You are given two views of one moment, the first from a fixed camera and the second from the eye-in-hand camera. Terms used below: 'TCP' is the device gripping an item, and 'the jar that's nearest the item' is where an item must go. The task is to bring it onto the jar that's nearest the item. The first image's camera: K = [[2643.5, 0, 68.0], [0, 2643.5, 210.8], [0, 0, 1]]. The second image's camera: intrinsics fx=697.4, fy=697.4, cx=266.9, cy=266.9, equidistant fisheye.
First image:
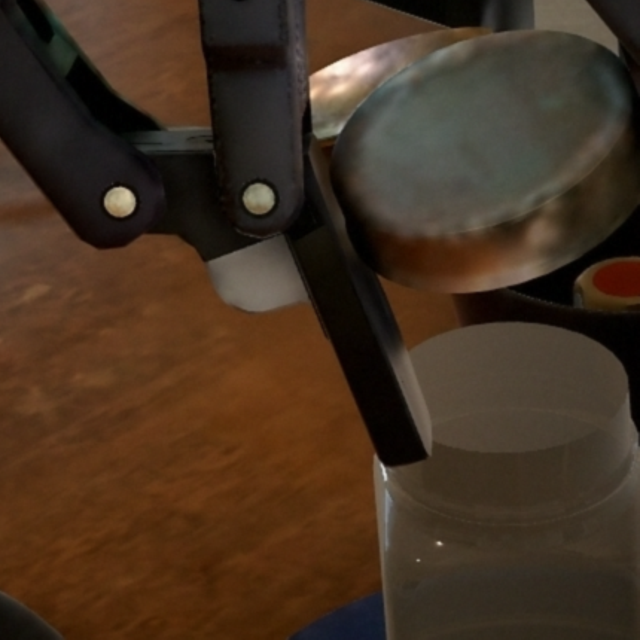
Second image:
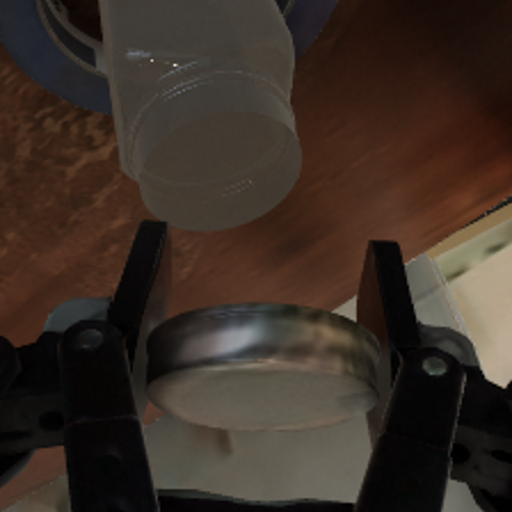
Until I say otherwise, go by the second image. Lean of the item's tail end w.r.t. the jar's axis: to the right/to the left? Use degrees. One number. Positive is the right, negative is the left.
-16.1
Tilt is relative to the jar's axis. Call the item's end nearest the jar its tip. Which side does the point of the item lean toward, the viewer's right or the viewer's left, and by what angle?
The viewer's right, 16.1°
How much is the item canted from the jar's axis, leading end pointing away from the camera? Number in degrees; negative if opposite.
-5.7
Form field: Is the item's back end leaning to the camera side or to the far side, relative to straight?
The back end leans 5.7° to the far side.
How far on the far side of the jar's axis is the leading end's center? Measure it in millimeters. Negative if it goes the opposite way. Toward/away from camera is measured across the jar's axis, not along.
9
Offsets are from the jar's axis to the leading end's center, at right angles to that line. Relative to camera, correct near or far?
Near
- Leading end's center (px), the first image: [500, 184]
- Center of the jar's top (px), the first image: [505, 383]
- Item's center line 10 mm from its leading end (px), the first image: [480, 130]
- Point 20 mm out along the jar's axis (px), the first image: [499, 270]
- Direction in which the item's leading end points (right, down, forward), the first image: [0.38, 0.74, 0.56]
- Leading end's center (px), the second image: [263, 351]
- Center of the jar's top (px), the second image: [222, 176]
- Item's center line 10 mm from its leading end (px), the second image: [261, 400]
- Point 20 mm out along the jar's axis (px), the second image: [242, 246]
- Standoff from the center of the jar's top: 39 mm
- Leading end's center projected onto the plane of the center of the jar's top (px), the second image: [222, 203]
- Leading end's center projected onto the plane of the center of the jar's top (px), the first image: [513, 415]
